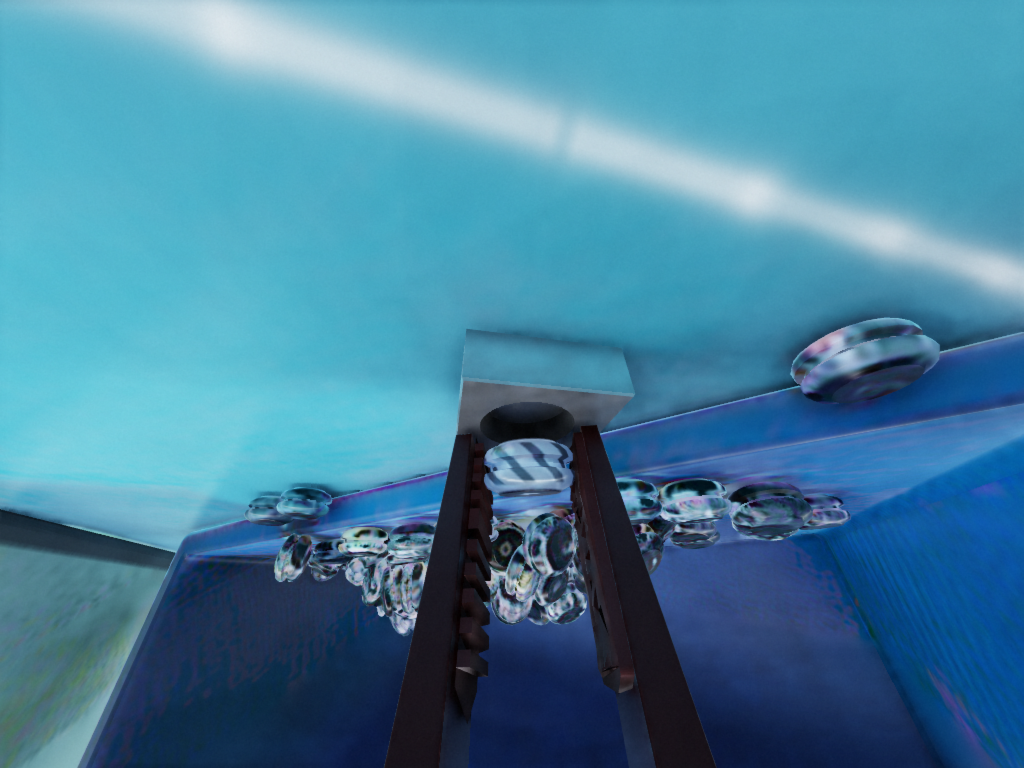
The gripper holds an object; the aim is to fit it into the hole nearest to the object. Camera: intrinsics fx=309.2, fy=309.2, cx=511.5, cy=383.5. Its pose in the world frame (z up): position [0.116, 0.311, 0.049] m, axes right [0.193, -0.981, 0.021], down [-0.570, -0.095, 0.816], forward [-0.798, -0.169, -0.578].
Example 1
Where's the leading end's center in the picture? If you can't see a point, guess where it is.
(527, 445)

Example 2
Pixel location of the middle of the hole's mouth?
(527, 426)

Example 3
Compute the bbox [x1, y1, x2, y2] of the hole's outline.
[479, 401, 574, 446]

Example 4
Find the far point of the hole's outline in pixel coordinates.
(528, 446)

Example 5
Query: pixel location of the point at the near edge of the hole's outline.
(525, 401)

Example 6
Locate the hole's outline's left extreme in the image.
(480, 429)

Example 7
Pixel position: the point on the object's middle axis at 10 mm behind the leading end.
(529, 485)

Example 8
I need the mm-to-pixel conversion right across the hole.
4.0

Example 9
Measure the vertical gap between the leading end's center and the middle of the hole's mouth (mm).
2 mm

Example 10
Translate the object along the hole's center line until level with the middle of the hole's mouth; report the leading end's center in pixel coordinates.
(526, 437)

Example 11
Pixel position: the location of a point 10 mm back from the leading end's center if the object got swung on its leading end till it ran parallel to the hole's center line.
(529, 483)

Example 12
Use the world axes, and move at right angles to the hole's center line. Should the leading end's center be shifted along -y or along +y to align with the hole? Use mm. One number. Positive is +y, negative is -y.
1

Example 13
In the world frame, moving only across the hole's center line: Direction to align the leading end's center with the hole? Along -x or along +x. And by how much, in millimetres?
+x, 6 mm

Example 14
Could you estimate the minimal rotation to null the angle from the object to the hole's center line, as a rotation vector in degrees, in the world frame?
[-3, 11, 0]

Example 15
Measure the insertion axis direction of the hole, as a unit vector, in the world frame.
[0.00, 0.00, -1.00]

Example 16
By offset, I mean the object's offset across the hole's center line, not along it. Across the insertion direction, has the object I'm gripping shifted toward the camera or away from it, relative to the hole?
It has shifted away from the camera.

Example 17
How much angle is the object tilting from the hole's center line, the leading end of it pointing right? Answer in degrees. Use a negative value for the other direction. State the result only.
0

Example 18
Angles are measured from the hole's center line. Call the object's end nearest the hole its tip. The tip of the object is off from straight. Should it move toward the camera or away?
away

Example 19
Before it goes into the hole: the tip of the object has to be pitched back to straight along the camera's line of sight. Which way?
Away from the lens
